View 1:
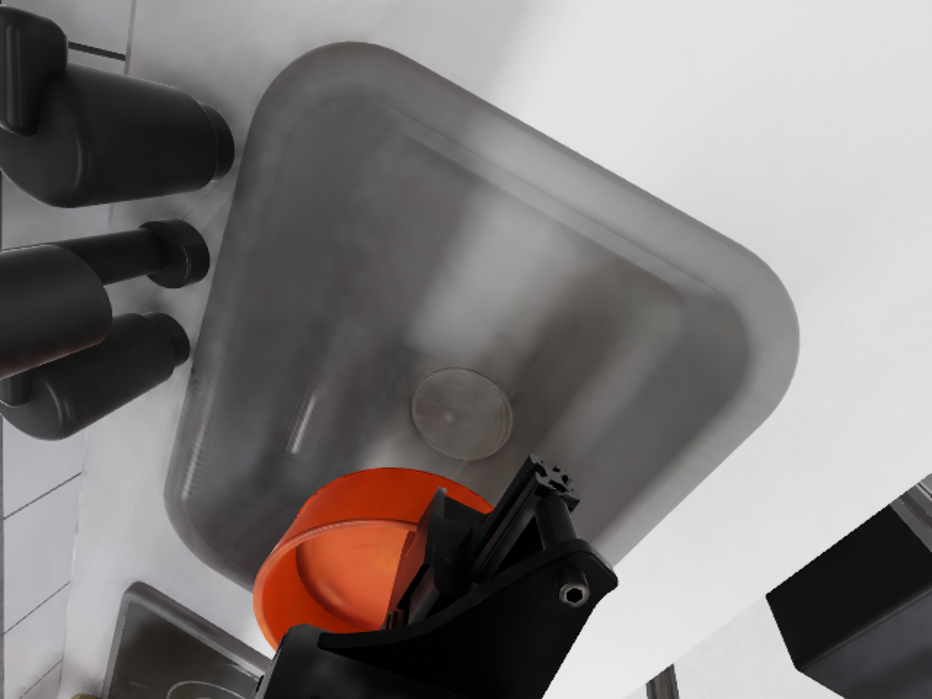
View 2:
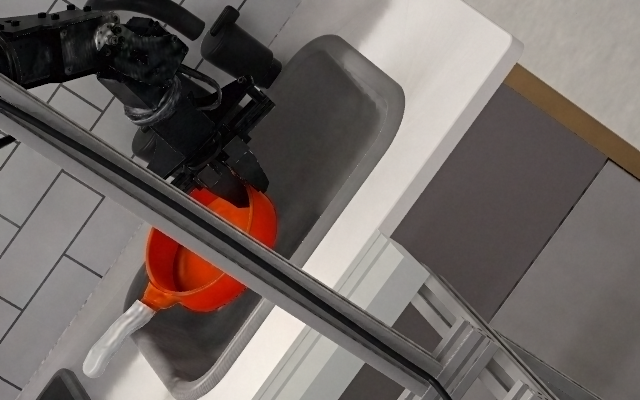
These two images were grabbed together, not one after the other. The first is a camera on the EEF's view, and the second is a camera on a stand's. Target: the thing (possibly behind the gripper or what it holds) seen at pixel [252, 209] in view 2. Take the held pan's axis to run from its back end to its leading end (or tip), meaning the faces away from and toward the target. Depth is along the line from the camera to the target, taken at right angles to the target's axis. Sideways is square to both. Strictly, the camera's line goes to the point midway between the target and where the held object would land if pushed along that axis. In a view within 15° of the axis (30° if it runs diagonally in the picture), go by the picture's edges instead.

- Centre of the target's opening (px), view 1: (393, 464)
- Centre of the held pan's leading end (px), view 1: (400, 559)
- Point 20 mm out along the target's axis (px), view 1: (371, 500)
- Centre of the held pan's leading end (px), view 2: (223, 249)
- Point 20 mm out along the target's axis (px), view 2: (229, 194)
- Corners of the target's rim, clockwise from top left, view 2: (311, 34), (398, 106), (189, 398), (119, 302)
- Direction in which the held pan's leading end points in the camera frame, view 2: [0.61, 0.46, 0.65]
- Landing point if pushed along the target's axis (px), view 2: (235, 257)
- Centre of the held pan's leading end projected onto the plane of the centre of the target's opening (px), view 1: (409, 539)
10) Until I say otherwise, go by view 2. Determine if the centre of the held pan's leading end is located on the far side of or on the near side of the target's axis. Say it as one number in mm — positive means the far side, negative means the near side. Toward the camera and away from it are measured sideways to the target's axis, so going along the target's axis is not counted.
-16.3
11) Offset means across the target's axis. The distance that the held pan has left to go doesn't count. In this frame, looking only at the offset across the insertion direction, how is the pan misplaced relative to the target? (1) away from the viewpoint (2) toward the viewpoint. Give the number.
2
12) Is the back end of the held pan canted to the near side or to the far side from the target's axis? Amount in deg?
Near side, 13°
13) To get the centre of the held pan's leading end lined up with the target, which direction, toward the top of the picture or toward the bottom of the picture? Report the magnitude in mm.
Up, 31.8 mm
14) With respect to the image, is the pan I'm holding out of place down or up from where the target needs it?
down
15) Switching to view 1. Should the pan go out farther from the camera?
No
